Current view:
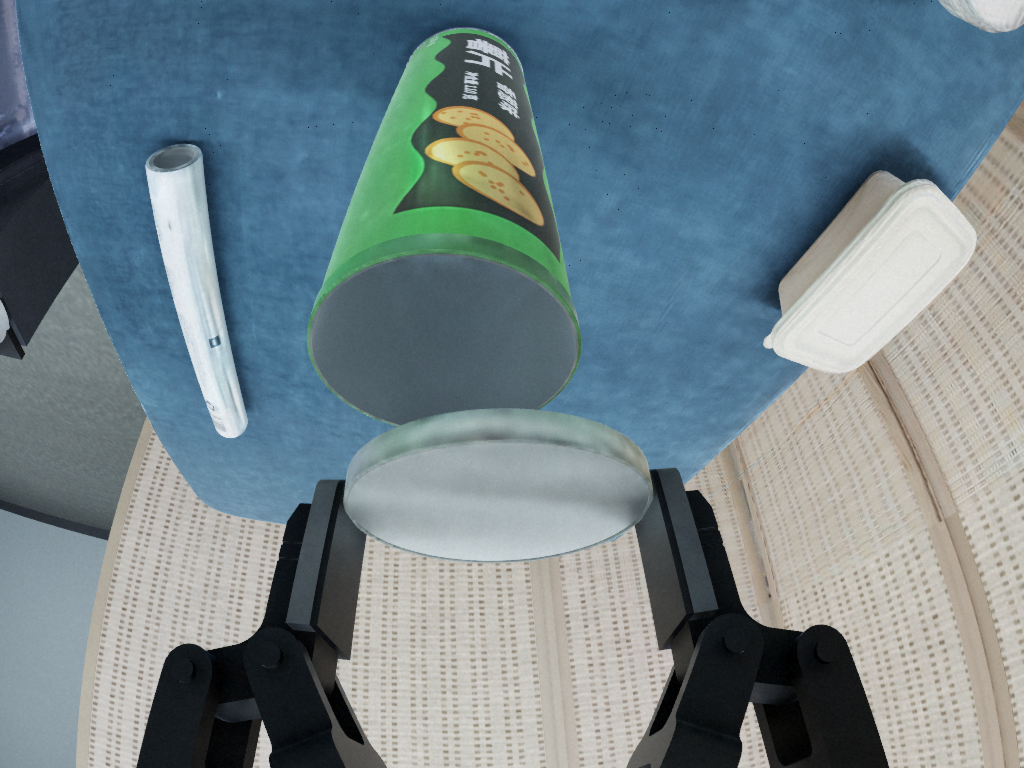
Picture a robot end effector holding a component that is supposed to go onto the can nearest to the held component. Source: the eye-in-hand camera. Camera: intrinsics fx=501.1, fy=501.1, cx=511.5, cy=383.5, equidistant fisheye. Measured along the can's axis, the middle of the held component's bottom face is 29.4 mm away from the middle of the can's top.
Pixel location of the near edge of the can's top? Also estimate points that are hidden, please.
(437, 249)

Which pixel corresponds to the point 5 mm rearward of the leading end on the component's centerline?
(498, 512)

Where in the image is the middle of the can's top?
(443, 360)

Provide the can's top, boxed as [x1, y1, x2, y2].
[305, 250, 581, 433]

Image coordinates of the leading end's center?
(498, 492)

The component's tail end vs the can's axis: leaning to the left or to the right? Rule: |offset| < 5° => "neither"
neither

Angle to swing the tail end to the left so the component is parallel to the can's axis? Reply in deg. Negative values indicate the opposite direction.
-1

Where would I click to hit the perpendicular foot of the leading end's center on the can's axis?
(439, 468)

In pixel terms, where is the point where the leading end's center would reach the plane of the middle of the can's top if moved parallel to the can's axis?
(494, 390)

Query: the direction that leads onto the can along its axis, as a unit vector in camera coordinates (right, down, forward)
[-0.05, -0.80, 0.60]

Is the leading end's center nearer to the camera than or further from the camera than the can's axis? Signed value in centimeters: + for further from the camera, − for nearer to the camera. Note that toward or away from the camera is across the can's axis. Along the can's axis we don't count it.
1.21

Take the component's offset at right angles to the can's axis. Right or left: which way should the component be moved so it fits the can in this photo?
left

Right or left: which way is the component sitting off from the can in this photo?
right

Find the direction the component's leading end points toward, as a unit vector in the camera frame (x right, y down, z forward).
[-0.04, -0.80, 0.60]

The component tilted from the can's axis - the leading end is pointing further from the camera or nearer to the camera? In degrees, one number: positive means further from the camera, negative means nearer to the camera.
0

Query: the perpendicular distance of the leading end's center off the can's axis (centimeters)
1.77 cm
